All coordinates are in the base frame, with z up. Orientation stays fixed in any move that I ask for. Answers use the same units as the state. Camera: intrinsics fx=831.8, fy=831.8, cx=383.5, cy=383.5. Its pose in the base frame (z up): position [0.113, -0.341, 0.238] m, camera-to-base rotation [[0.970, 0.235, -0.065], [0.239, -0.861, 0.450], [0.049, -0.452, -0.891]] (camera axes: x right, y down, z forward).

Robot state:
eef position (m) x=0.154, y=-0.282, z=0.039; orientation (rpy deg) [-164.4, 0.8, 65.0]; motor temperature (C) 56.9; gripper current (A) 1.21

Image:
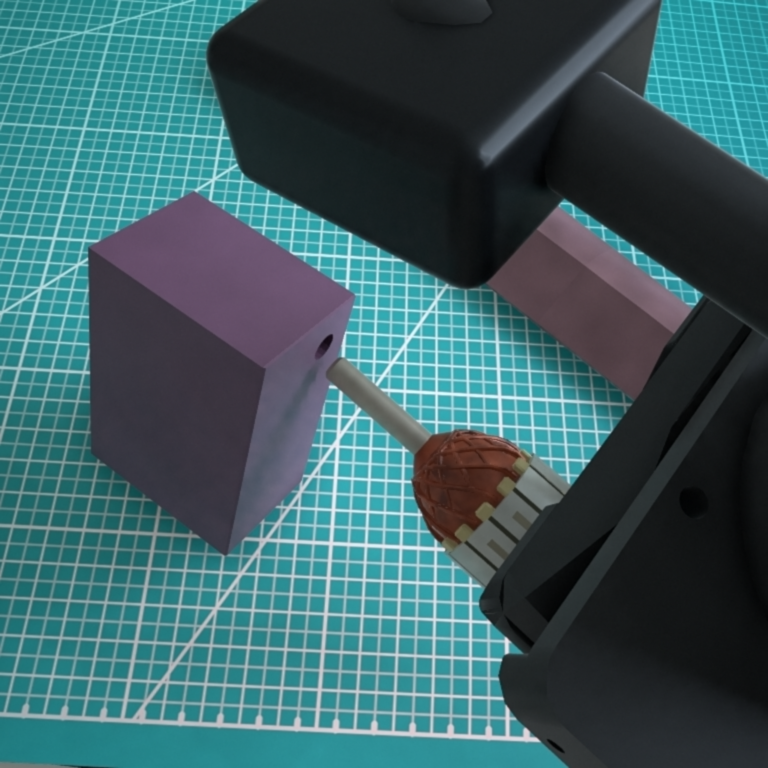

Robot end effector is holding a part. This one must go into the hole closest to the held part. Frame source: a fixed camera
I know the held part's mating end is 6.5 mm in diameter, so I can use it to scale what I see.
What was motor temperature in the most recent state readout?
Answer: 56.9 C

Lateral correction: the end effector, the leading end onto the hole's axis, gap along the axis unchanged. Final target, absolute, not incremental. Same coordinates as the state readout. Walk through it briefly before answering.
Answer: Now at x=0.154, y=-0.282, z=0.039
Move by x=0.001, y=0.001, z=0.003
x: 0.154 + 0.001 = 0.155
y: -0.282 + 0.001 = -0.281
z: 0.039 + 0.003 = 0.042
=> x=0.155, y=-0.281, z=0.042
